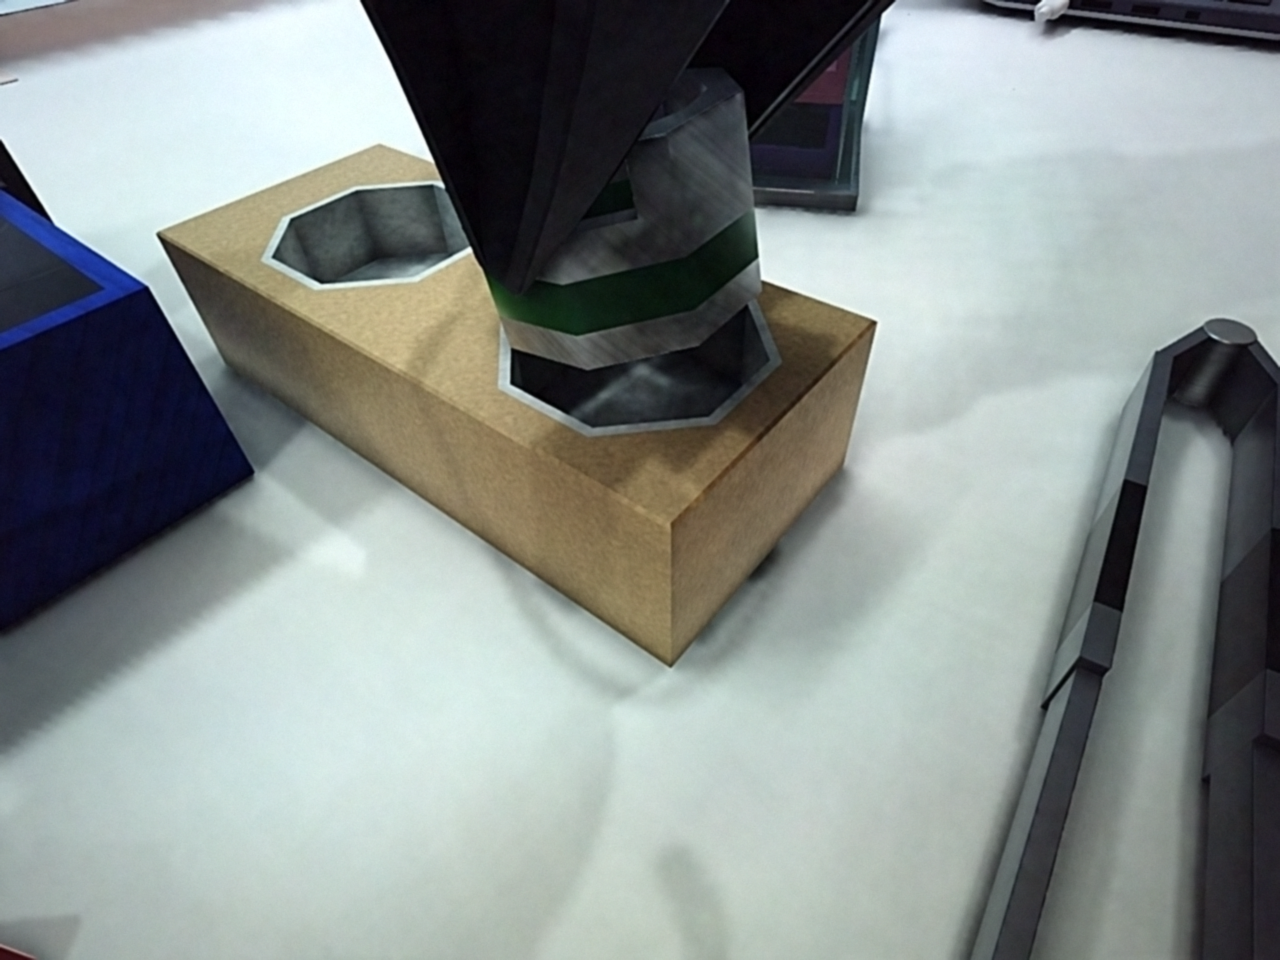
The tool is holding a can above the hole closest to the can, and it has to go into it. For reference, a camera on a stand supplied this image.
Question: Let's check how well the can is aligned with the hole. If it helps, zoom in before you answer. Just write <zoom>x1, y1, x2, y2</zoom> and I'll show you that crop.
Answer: <zoom>400, 50, 870, 520</zoom>
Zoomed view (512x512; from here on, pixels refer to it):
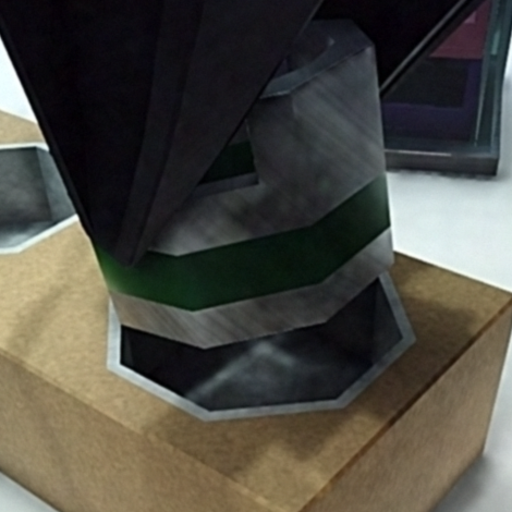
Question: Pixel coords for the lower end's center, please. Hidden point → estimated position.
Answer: (251, 269)
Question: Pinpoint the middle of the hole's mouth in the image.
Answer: (256, 317)
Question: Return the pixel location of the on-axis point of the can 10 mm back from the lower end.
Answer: (237, 208)
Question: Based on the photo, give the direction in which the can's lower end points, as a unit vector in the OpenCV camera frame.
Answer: [0.19, 0.75, 0.64]
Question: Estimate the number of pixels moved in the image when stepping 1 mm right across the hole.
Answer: 6.2
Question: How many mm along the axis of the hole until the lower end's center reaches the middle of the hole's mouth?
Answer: 7.1 mm
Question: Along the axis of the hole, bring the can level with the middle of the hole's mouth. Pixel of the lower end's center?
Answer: (252, 308)
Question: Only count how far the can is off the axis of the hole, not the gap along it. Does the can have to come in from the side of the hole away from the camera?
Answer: Yes
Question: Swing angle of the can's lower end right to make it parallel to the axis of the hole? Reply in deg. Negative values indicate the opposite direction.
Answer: -9
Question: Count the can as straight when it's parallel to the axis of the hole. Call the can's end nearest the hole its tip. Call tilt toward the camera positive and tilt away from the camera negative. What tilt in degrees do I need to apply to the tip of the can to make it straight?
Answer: -6°
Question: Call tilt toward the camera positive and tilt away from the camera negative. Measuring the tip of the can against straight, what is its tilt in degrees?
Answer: +6°
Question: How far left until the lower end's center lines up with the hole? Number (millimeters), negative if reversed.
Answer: -0.5
